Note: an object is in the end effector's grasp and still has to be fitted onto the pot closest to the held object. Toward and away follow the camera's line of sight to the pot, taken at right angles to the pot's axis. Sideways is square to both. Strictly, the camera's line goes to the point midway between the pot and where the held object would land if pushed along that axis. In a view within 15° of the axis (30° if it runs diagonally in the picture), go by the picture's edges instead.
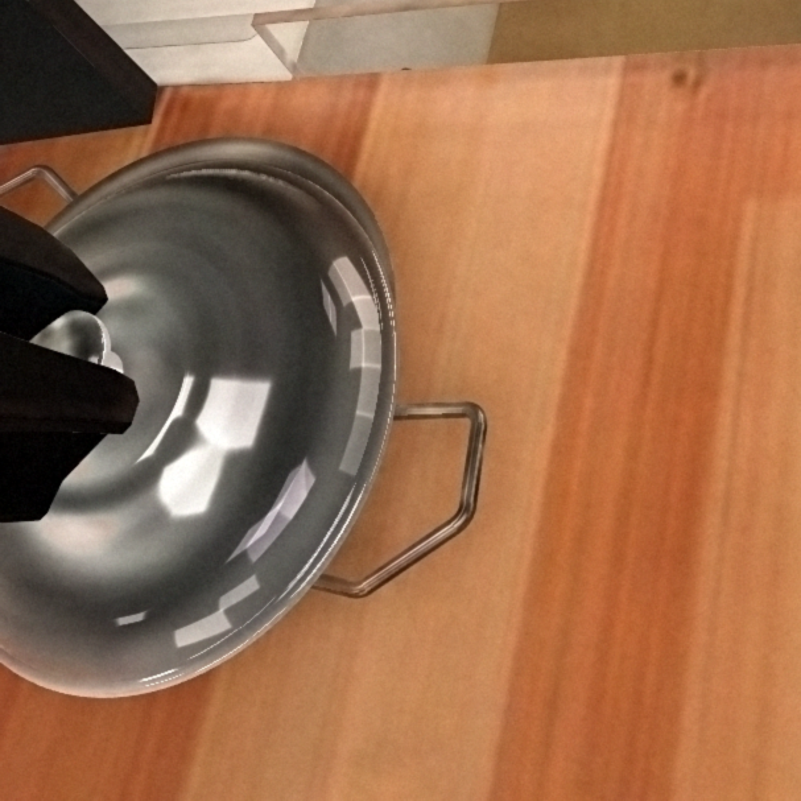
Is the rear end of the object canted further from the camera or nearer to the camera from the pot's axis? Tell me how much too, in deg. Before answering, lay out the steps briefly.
Leading end at (153, 406)
10 mm back along its center line: (113, 387)
If it were straight, that would be at (116, 384)
The difference has a component of 1.1 px further from the camera
At about 4.66 px/mm, that's 1.1 / 4.66 = 0.2 mm
Its rear end leans asin(0.2 / 10) = 1° that way, so its leading end points nearer to the camera
Answer: Further, 1 degree
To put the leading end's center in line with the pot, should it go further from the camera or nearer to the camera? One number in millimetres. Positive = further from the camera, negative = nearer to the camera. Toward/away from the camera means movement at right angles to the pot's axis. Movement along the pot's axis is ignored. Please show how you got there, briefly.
Leading end at (153, 406), pot at (159, 353)
Gap along the axis ≈ 12.8 mm
Pushed straight on, it lands at (196, 431)
Its miss has a component of 74.2 px nearer to the camera
Scale that way ≈ 4.24 px/mm
Offset = 74.2 / 4.24 = 17.5 mm
Answer: 17.5
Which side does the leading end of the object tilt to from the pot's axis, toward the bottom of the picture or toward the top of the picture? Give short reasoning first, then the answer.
Leading end at (153, 406)
10 mm back along its center line: (113, 387)
If it were straight, that would be at (116, 384)
The difference has a component of 3.6 px toward the bottom of the picture
At about 6.46 px/mm, that's 3.6 / 6.46 = 0.6 mm
Its rear end leans asin(0.6 / 10) = 3° that way, so its leading end points toward the top of the picture
Answer: Up
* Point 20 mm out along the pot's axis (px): (90, 309)
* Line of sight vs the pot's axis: 43 degrees
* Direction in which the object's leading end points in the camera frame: [0.37, 0.39, 0.84]
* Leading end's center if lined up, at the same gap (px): (116, 325)
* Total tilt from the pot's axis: 3 degrees
